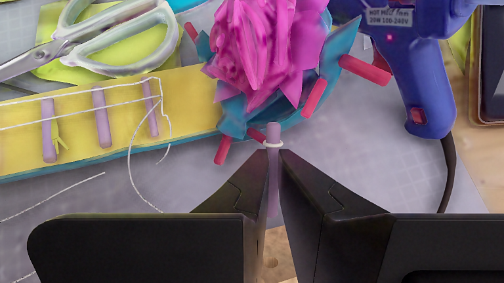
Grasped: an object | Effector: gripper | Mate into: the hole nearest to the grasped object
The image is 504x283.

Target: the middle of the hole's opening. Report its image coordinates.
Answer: [270, 262]
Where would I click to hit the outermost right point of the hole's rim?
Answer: [278, 262]
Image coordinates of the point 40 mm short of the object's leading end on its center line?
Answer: [273, 123]
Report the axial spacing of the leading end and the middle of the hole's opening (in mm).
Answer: 26 mm
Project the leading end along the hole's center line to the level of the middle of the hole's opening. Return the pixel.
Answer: [270, 265]
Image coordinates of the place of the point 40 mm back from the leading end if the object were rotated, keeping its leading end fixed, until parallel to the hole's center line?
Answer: [271, 124]
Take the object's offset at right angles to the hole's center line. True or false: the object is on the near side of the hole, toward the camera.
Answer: True
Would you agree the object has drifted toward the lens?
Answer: Yes
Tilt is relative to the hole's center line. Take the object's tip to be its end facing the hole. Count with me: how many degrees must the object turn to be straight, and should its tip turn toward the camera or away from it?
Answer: 2 degrees, away from the camera.
